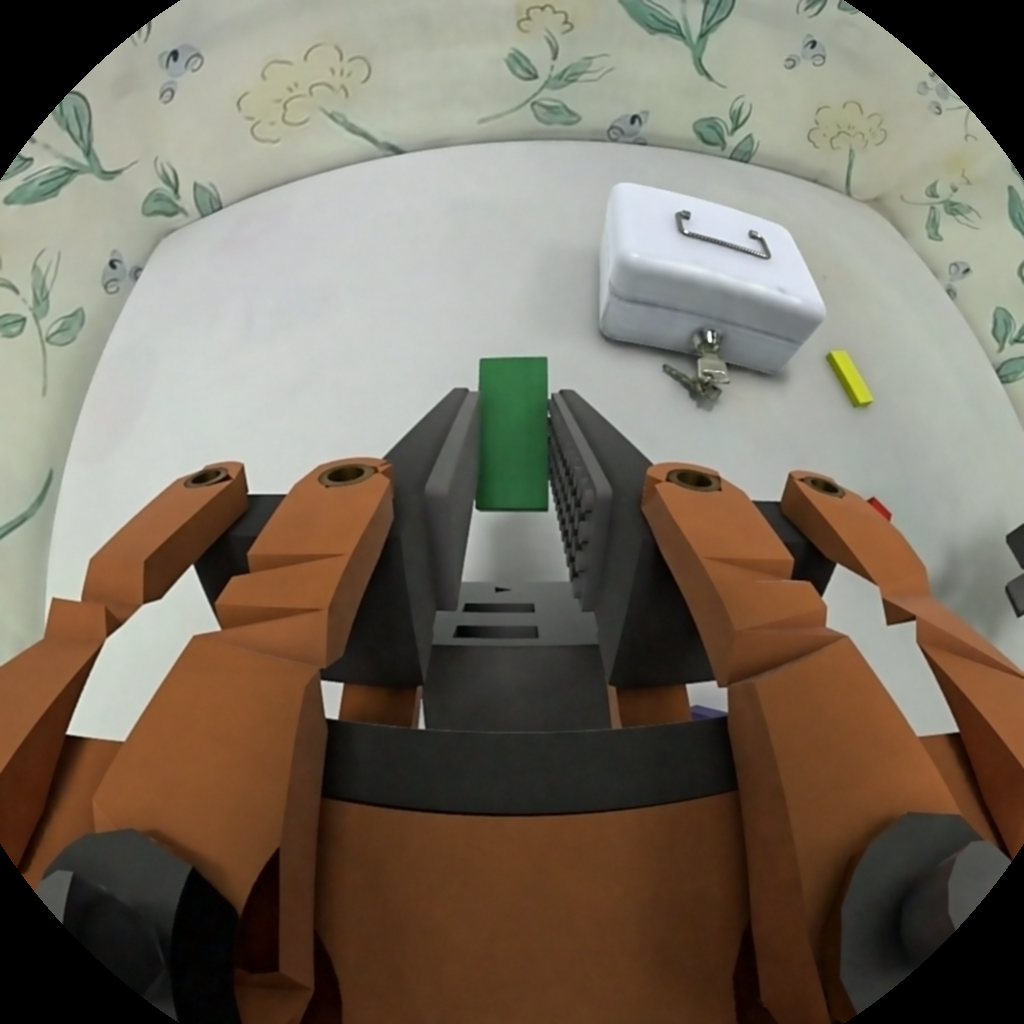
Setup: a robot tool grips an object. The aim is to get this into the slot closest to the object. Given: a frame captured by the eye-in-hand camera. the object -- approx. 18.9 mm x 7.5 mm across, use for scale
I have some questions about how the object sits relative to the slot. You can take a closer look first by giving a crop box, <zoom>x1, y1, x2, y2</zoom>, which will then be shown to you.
<zoom>330, 280, 700, 650</zoom>
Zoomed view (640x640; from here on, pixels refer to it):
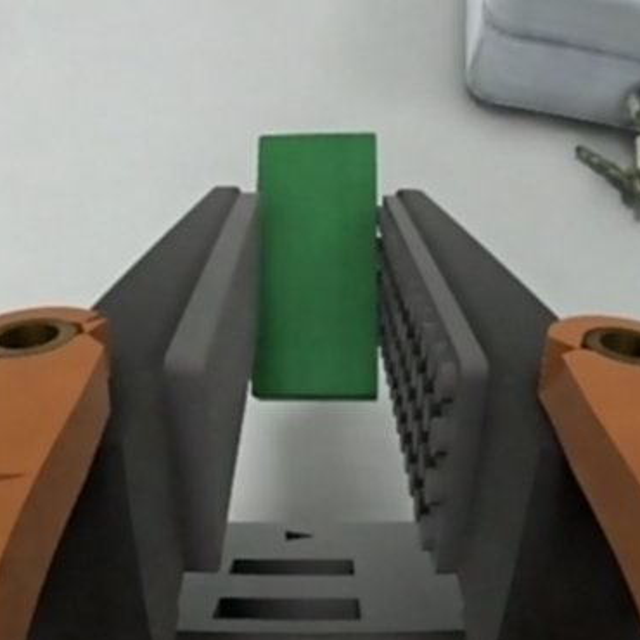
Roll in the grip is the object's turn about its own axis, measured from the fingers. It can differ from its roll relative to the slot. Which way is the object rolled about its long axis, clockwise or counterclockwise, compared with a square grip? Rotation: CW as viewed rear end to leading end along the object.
Clockwise
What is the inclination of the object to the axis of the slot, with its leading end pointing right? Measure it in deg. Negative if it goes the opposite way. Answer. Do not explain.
-1.0
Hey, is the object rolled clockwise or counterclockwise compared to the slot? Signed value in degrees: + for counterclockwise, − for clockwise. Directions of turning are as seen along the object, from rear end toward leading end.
-4.6
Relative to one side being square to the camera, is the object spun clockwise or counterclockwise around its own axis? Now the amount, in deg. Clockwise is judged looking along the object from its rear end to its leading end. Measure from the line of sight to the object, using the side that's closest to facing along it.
Clockwise, 4.8 degrees
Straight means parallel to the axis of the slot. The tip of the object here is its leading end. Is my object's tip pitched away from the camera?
No.
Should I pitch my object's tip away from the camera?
Yes.
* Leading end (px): [315, 399]
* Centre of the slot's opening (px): [292, 567]
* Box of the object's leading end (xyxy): [249, 396, 378, 402]
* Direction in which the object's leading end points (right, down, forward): [-0.01, 1.00, -0.10]
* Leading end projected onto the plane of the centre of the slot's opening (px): [315, 567]
